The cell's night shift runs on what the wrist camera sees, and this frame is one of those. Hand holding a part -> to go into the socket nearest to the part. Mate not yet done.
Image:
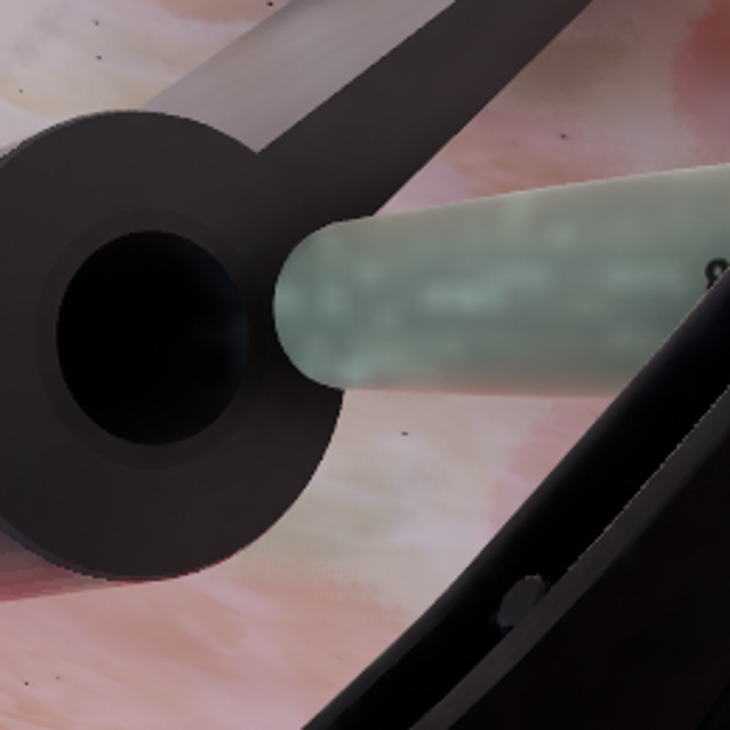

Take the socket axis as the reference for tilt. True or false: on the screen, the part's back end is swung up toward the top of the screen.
False
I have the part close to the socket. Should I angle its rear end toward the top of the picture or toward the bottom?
Top
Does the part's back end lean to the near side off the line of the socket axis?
yes
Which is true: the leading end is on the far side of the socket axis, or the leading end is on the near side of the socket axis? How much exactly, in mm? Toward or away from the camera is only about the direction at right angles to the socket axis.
9 mm to the far side
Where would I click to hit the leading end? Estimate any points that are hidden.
x=332, y=305
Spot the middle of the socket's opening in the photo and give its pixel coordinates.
x=156, y=336
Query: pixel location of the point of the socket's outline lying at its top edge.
x=132, y=232
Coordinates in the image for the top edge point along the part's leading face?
x=318, y=225
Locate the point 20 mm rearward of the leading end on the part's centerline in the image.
x=543, y=292
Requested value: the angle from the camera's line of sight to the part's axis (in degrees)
33
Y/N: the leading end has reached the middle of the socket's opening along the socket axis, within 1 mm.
no
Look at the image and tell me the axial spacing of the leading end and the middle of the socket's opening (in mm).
4
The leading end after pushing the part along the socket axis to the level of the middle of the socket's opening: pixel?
x=295, y=315
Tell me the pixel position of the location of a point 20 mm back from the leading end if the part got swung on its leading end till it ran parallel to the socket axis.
x=548, y=248
